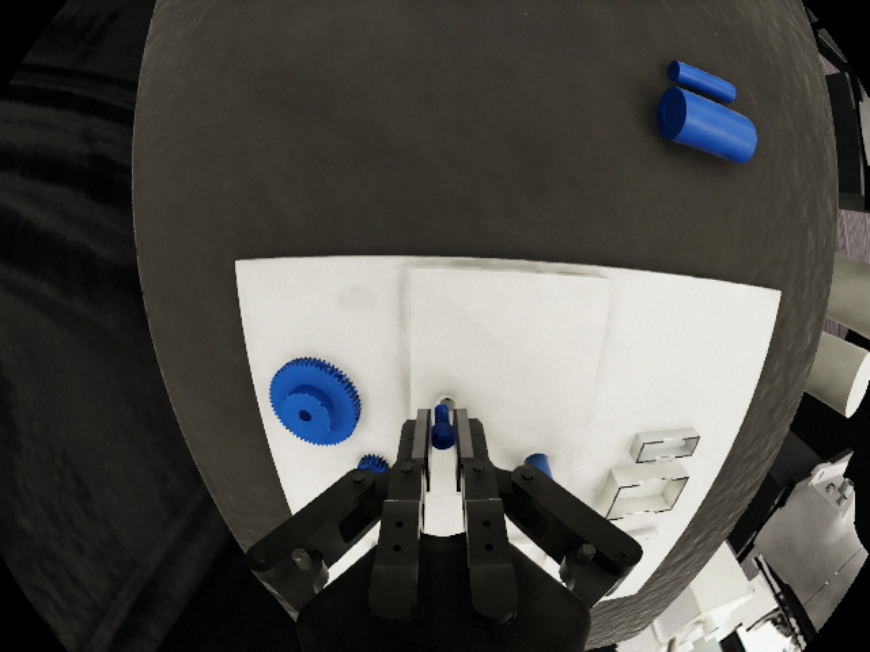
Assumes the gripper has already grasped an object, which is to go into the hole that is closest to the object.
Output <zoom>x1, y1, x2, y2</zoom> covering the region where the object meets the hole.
<zoom>360, 330, 500, 470</zoom>
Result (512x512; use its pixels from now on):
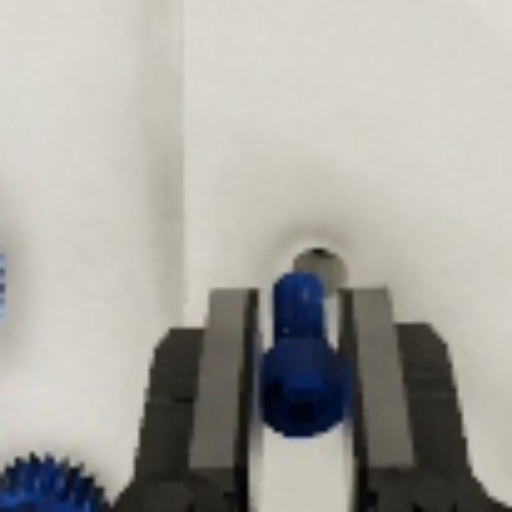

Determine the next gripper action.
Tilt the object's tail end 5 degrees to the left and 3 degrees nearer to the camera, pivoting on its leading end. Shift the object 2.9 mm to the right. Then slide it straight in.
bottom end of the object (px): (297, 290)
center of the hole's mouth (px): (317, 275)
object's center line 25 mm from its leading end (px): (302, 398)
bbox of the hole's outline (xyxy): [288, 250, 347, 300]
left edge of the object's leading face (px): (271, 289)
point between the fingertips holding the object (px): (301, 372)
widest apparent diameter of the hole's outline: 59 px
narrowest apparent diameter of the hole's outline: 50 px
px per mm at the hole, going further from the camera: 5.5
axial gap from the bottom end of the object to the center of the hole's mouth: 4.3 mm
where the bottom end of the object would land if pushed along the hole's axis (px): (299, 275)
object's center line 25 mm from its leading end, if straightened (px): (287, 390)
